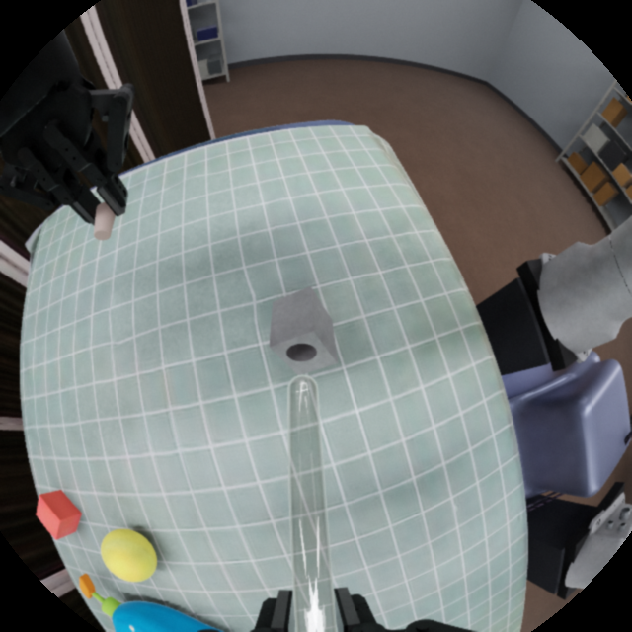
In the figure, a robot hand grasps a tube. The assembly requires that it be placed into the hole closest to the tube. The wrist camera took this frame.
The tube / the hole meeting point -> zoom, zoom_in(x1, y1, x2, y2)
zoom_in(210, 330, 370, 490)
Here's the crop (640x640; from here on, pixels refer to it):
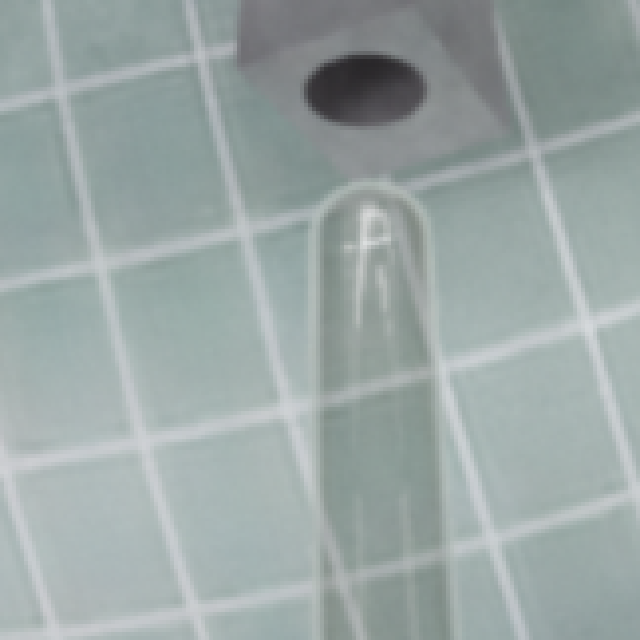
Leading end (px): (368, 189)
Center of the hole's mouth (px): (365, 92)
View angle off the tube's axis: 58 degrees
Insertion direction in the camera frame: [-0.06, -0.71, 0.70]

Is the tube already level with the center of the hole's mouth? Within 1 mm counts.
No
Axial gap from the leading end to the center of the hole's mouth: 2.1 cm
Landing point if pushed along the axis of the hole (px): (364, 84)

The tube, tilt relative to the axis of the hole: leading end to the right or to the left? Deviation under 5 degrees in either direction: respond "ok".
ok

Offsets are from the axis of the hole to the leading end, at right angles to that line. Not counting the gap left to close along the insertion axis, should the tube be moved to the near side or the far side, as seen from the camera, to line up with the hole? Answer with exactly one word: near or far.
far

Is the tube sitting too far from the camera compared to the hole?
No

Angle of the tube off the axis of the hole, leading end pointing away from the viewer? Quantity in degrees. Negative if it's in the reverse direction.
0
